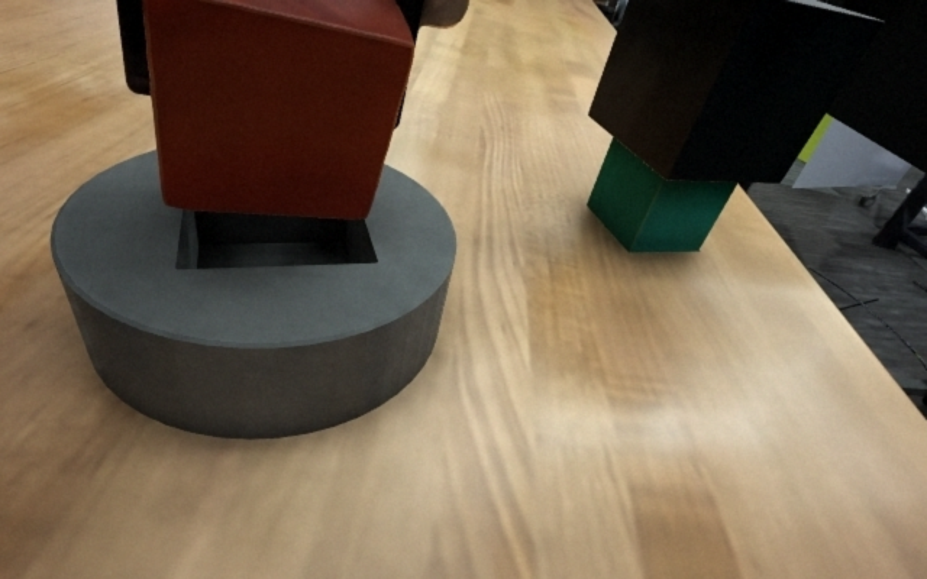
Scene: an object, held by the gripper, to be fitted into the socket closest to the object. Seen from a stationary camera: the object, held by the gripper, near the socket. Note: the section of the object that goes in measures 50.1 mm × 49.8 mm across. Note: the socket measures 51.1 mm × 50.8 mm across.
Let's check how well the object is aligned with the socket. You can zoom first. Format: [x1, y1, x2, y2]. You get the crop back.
[120, 0, 510, 390]
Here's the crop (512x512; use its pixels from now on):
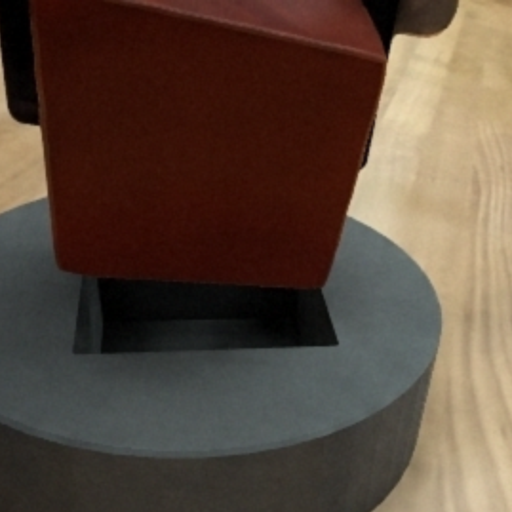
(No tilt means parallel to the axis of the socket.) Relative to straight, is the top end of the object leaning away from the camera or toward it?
It leans 11 degrees toward the camera.
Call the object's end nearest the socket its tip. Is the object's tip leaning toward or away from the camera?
It's leaning away from the camera.
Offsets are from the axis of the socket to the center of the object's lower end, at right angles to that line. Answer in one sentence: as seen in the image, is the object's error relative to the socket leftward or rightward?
Its error is leftward.
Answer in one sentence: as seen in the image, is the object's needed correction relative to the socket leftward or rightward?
Its needed correction is rightward.
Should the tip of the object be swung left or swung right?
It should be swung right.
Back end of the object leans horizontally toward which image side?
Right
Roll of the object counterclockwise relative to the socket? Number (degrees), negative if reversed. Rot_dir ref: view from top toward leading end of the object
1
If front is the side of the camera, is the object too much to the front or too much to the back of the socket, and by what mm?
Too much to the back, 4 mm.
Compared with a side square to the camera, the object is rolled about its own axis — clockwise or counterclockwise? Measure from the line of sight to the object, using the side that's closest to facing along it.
Counterclockwise
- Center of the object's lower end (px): (193, 206)
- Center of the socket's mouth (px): (207, 282)
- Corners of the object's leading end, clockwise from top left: (66, 123), (291, 155), (326, 292), (54, 277)
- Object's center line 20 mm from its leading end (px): (200, 122)
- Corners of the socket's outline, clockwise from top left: (89, 225), (302, 231), (339, 345), (70, 355)
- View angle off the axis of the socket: 58 deg
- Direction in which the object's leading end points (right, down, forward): [-0.34, 0.64, 0.69]
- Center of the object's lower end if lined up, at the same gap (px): (204, 216)
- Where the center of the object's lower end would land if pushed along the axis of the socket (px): (196, 271)
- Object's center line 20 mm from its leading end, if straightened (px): (189, 112)
